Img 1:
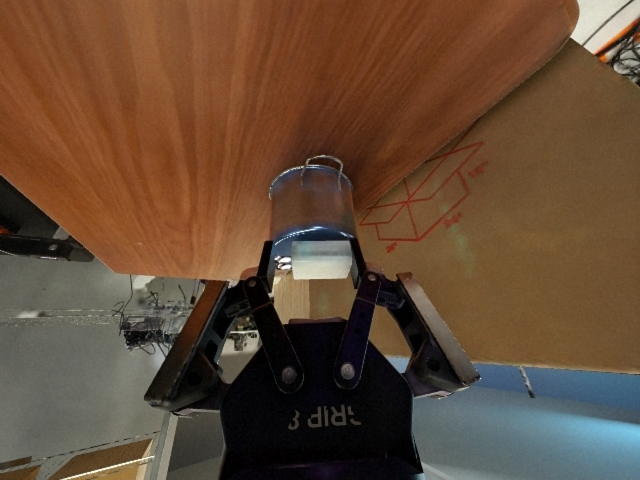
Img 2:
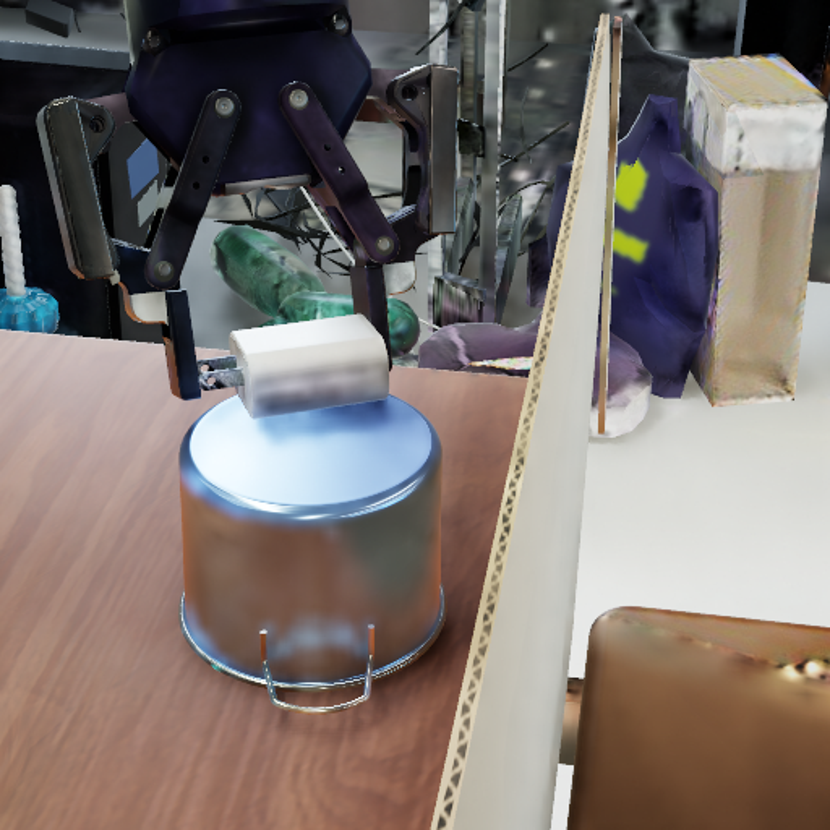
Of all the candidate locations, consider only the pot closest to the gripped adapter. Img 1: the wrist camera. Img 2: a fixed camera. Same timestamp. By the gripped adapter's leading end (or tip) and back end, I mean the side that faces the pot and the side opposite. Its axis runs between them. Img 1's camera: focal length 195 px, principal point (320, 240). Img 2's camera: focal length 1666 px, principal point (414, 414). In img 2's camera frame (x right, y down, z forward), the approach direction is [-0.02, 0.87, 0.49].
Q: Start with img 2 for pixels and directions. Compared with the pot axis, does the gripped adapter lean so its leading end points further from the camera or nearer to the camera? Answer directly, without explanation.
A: Nearer
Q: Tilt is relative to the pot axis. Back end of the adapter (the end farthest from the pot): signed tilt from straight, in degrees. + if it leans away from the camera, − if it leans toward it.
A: 7°
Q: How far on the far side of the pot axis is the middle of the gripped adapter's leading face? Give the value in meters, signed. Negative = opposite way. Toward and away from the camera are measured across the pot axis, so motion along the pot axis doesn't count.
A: 0.0194
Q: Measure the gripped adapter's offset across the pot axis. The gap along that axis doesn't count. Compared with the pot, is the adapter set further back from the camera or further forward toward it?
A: Further back
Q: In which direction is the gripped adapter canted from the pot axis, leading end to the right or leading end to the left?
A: Right
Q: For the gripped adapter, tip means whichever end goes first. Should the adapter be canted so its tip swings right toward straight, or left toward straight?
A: Left
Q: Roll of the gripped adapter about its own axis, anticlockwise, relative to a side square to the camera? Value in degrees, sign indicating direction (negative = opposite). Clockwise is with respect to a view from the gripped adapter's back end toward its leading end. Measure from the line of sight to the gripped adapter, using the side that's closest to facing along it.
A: 12
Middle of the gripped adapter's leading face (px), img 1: (320, 249)
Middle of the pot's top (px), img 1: (315, 251)
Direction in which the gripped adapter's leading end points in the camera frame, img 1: [-0.04, -0.83, 0.55]
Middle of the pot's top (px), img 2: (313, 438)
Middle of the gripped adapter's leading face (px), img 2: (310, 396)
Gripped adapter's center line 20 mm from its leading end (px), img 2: (306, 342)
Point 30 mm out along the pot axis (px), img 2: (312, 359)
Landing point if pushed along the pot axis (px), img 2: (310, 410)
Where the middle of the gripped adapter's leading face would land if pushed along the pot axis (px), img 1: (319, 243)
